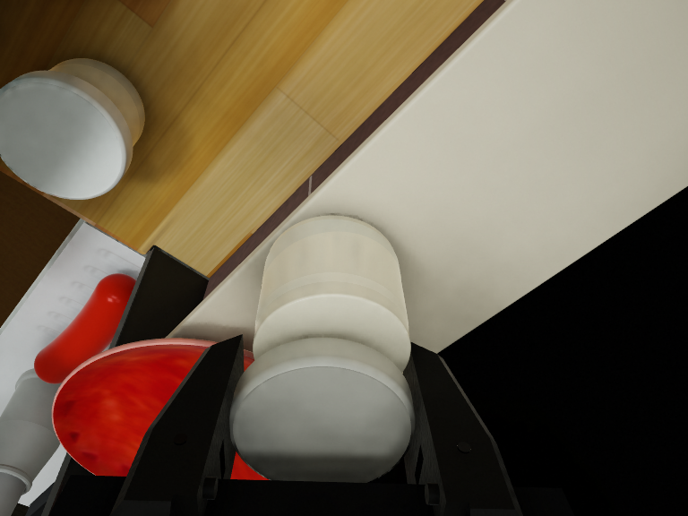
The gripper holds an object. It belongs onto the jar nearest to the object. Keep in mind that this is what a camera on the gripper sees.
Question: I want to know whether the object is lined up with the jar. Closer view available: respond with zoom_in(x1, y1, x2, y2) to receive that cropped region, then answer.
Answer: zoom_in(190, 226, 480, 516)
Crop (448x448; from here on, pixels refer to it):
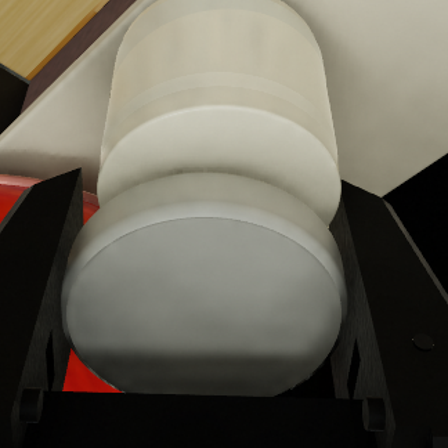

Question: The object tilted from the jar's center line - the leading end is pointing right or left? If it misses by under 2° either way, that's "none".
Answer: none

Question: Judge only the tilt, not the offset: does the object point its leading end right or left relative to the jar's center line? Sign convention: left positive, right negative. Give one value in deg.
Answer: -0.1

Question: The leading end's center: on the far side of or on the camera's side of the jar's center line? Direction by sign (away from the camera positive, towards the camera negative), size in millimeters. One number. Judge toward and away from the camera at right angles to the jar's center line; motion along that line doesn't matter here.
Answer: +13

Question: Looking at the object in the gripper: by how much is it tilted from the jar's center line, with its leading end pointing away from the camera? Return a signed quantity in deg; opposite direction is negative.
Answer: +7.6

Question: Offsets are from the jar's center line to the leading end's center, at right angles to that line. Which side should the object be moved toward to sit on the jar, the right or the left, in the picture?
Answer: right

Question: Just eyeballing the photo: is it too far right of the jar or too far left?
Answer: It's too far left.

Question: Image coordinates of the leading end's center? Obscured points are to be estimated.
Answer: (205, 279)

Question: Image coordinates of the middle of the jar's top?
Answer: (219, 199)

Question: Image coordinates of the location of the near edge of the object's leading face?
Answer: (206, 170)

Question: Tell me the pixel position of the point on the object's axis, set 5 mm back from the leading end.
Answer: (205, 302)

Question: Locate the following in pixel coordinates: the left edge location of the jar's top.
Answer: (95, 198)

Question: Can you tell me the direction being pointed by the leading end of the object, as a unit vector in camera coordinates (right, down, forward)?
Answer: [-0.02, -0.49, 0.87]

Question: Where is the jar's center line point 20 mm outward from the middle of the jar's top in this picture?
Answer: (219, 306)

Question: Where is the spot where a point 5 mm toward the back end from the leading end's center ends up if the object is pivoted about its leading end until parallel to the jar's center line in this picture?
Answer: (205, 305)

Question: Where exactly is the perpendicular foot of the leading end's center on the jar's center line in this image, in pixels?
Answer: (219, 228)

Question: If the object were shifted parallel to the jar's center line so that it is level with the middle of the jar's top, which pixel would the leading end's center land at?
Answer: (206, 249)
